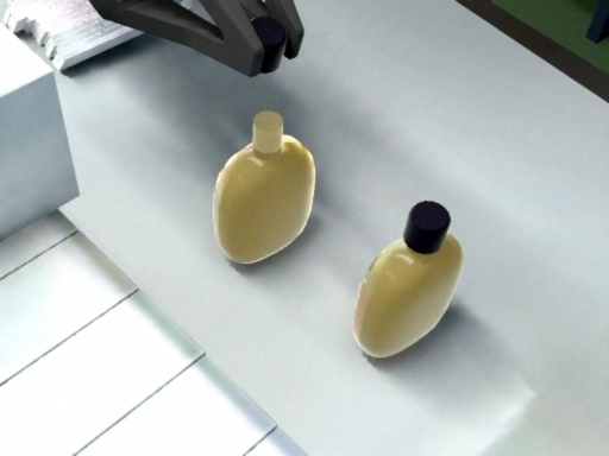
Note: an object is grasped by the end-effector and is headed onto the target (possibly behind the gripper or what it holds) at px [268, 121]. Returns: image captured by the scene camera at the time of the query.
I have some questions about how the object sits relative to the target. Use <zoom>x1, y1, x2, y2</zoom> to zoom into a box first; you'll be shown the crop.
<zoom>200, 0, 380, 180</zoom>
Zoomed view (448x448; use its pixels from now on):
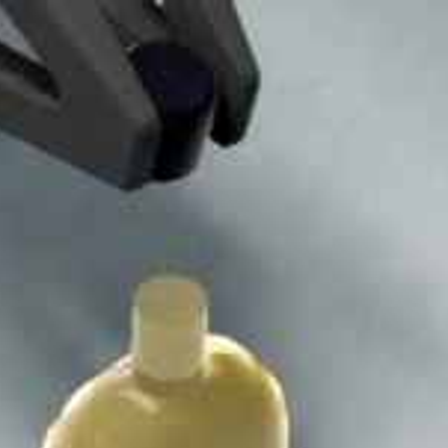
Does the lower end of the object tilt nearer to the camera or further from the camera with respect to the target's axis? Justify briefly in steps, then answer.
If it were straight, the object would be seen about 50° from end-on
It's seen about 43° from end-on
Its back end leans 50 - 43 = 7° nearer to the camera, so its lower end points further from the camera
Answer: Further
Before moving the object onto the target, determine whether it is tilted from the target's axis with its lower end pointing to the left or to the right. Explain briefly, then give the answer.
Lower end at (151, 144)
10 mm back along its center line: (161, 96)
If it were straight, that would be at (154, 89)
The difference has a component of 8.0 px to the right
At about 7.18 px/mm, that's 8.0 / 7.18 = 1.1 mm
Its back end leans asin(1.1 / 10) = 6° that way, so its lower end points to the left
Answer: Left
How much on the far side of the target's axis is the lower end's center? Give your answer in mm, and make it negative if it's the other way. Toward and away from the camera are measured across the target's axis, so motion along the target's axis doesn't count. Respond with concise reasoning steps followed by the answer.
Lower end at (151, 144), target at (171, 301)
Gap along the axis ≈ 30.2 mm
Pushed straight on, it lands at (146, 296)
Its miss has a component of 3.6 px further from the camera
Scale that way ≈ 4.53 px/mm
Offset = 3.6 / 4.53 = 0.8 mm
Answer: 0.8
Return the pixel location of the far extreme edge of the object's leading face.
(154, 105)
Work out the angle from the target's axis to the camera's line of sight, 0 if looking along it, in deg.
46°
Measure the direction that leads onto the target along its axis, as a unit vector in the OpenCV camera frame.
[-0.07, 0.62, 0.78]
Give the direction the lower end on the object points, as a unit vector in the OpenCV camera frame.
[-0.18, 0.51, 0.84]
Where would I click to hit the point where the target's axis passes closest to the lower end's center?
(178, 149)
